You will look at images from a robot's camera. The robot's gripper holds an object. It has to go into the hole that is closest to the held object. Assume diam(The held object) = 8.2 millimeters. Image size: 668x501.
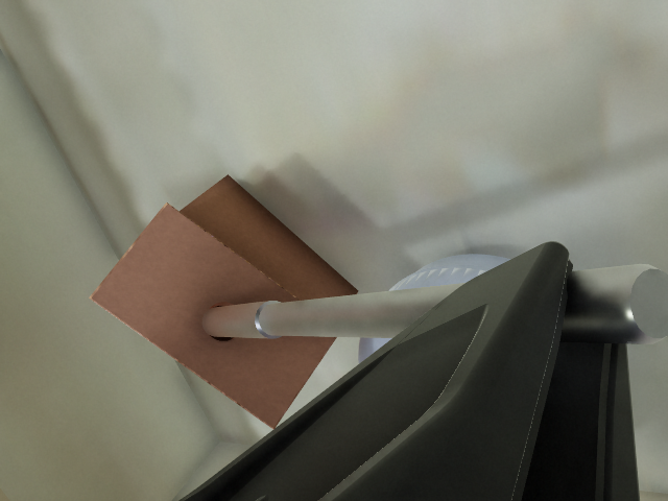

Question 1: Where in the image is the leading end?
(216,321)

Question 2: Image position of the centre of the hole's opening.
(224,321)

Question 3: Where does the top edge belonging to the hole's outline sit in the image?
(224,301)

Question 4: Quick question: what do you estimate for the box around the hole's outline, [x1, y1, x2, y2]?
[204, 302, 243, 341]

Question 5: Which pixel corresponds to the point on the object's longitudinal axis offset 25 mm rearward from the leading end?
(241,320)

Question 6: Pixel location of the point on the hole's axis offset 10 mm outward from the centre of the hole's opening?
(226,319)

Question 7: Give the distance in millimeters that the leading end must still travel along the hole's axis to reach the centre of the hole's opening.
Can't tell exactly when looking along the axis: about 0 to 19 mm. A look from the side would settle it.

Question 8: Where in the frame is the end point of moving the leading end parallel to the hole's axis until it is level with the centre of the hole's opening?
(216,322)

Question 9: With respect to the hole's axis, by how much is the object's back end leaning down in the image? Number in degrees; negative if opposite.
3

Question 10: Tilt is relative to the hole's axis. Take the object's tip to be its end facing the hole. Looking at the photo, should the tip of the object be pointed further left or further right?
It should be pointed further right.

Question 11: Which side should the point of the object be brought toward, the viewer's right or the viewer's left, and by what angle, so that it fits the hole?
The viewer's right, 11°

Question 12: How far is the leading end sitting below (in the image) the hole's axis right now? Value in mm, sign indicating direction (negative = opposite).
0.2

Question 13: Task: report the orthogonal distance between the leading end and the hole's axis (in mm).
2.2
